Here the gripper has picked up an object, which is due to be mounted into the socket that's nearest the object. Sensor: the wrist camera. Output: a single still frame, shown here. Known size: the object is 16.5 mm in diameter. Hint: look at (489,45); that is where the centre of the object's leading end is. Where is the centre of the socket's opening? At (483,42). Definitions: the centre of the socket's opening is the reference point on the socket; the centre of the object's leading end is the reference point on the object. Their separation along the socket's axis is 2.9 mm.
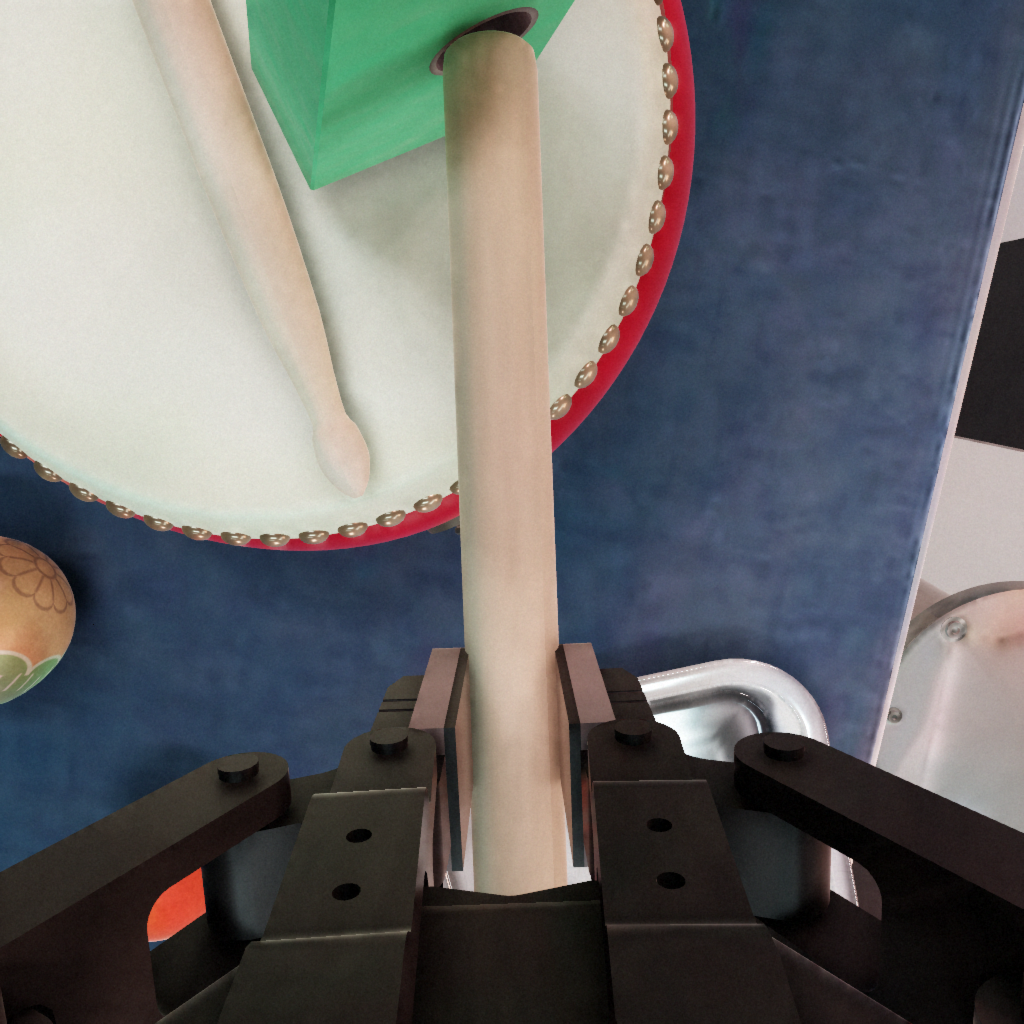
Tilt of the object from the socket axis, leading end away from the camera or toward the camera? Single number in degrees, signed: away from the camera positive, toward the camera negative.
13
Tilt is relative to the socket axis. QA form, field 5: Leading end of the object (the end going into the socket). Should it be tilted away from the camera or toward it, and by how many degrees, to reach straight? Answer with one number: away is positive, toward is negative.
-13°
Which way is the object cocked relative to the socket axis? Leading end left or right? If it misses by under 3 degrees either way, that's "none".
Right
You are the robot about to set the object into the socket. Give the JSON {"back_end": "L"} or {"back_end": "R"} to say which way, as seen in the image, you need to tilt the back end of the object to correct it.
{"back_end": "R"}
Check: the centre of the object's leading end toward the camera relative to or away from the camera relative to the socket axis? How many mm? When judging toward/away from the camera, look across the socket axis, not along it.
Toward, 7 mm
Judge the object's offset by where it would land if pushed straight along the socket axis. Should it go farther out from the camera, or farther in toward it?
Farther out from the camera, 7 mm.
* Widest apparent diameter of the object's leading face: 85 px
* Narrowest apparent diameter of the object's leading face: 44 px
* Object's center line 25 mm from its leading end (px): (494,189)
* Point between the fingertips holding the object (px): (514,712)
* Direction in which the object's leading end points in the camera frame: [-0.04, -1.00, -0.01]
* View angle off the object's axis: 63 degrees
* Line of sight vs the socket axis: 74 degrees
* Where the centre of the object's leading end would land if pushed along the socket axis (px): (481,29)
